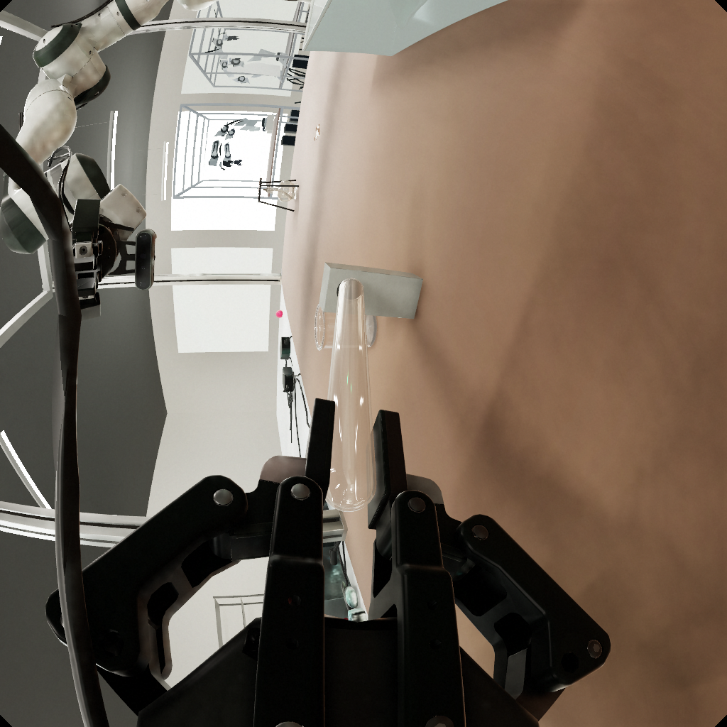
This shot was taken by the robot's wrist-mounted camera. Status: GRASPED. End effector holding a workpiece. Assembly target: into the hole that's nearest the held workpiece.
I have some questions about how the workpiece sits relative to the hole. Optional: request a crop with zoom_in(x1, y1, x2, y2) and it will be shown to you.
zoom_in(310, 240, 420, 350)
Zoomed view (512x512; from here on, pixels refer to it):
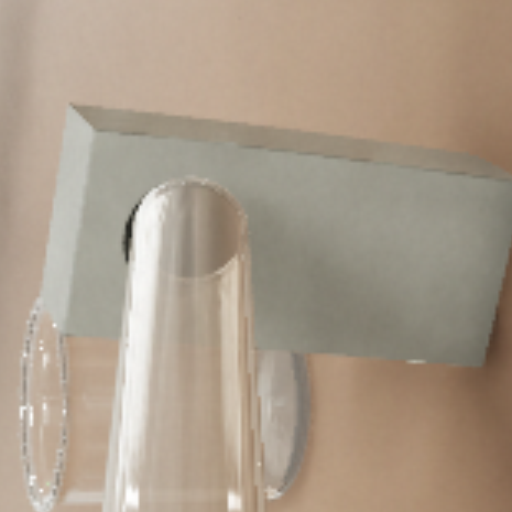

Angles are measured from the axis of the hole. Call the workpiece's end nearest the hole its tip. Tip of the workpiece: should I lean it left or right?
Left.

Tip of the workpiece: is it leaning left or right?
Right.

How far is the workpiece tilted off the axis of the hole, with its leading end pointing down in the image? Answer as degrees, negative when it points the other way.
-4.3

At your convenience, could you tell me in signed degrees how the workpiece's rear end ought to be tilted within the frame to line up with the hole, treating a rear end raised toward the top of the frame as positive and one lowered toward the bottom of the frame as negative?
+4.3°

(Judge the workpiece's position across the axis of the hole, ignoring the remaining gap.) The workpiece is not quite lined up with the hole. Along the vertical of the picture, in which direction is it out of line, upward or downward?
Upward

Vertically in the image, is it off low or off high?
High

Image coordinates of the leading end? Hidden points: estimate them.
x=190, y=230

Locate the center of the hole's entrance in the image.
x=182, y=238

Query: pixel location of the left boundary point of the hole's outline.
x=123, y=244

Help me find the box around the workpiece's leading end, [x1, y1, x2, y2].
[132, 176, 247, 283]

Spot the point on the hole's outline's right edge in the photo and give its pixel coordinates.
x=240, y=233

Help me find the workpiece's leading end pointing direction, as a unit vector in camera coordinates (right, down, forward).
[-0.02, -0.54, 0.84]

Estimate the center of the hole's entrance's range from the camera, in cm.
25.8 cm

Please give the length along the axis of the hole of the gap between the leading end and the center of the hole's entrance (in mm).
2.7 mm

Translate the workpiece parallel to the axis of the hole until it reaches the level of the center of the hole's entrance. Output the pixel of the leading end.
x=185, y=226
